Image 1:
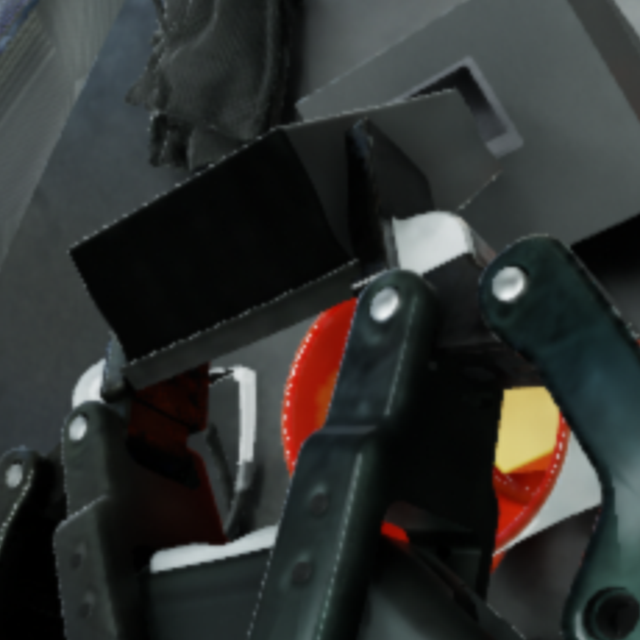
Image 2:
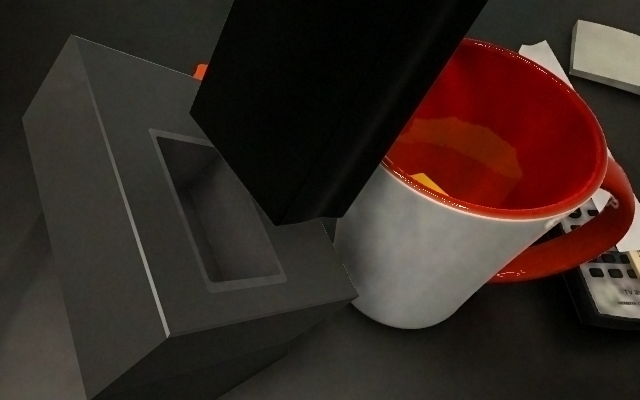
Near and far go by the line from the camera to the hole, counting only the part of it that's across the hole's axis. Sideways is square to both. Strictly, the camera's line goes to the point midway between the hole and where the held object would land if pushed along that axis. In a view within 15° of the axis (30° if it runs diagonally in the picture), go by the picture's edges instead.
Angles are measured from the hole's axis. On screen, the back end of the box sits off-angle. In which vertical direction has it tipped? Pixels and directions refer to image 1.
Up

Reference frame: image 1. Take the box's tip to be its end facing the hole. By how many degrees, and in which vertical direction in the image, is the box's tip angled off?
5° down

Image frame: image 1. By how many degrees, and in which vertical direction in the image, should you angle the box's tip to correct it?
5° up

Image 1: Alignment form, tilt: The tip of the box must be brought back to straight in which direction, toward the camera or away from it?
The tip must be brought back 15° toward the camera.

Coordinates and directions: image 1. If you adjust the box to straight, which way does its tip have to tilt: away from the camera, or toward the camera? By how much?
Toward the camera, 15 degrees

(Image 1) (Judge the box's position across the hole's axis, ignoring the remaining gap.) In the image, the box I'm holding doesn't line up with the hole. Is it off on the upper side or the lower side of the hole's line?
lower

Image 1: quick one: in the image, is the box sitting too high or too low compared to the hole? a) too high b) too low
b
